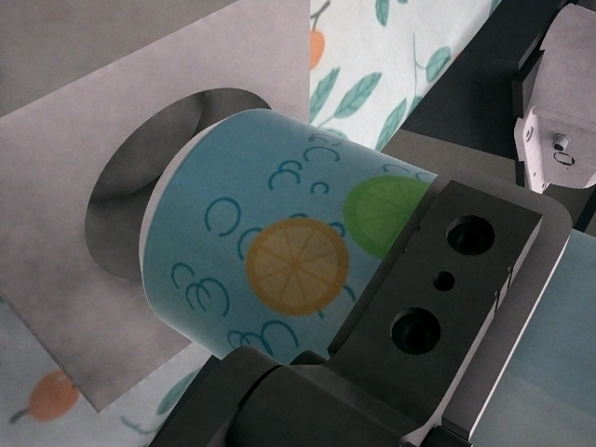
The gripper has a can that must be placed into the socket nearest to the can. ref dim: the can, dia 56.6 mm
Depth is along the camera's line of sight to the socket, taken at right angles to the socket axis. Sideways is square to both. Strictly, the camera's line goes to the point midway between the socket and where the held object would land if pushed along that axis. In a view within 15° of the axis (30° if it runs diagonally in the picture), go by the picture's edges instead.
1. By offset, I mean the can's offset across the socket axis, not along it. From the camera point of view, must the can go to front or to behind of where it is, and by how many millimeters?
To behind, 2.9 mm

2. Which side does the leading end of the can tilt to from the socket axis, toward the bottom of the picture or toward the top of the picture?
Down
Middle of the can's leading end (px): (211, 211)
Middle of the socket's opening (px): (192, 190)
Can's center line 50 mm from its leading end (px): (390, 303)
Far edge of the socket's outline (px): (234, 232)
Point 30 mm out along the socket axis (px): (266, 264)
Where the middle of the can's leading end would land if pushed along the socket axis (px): (186, 186)
